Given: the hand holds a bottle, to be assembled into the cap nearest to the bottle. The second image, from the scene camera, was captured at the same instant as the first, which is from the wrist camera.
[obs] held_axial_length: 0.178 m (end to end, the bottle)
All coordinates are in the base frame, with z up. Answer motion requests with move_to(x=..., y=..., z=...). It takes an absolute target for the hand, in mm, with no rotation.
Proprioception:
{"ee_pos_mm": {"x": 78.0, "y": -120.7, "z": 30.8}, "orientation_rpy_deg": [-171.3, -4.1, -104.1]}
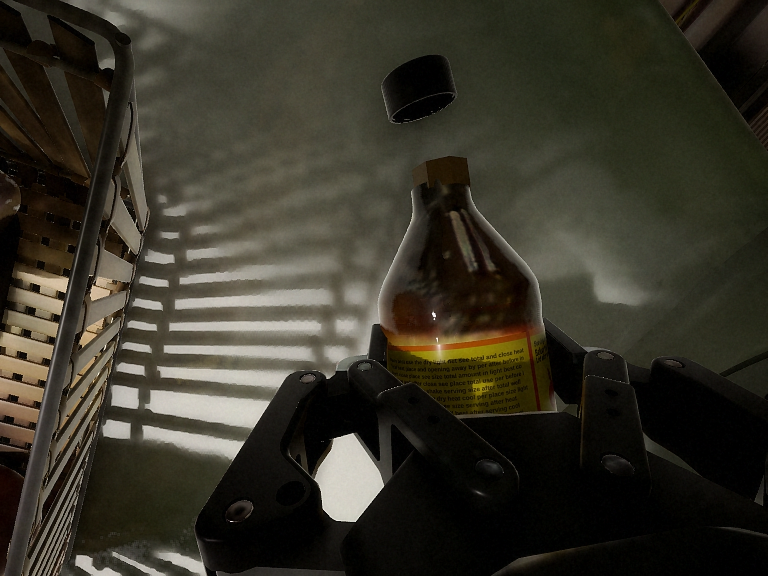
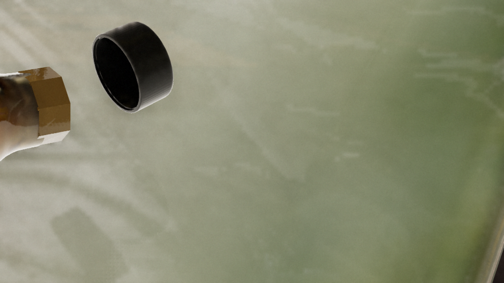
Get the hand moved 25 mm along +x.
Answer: move_to(x=103.0, y=-120.7, z=30.8)
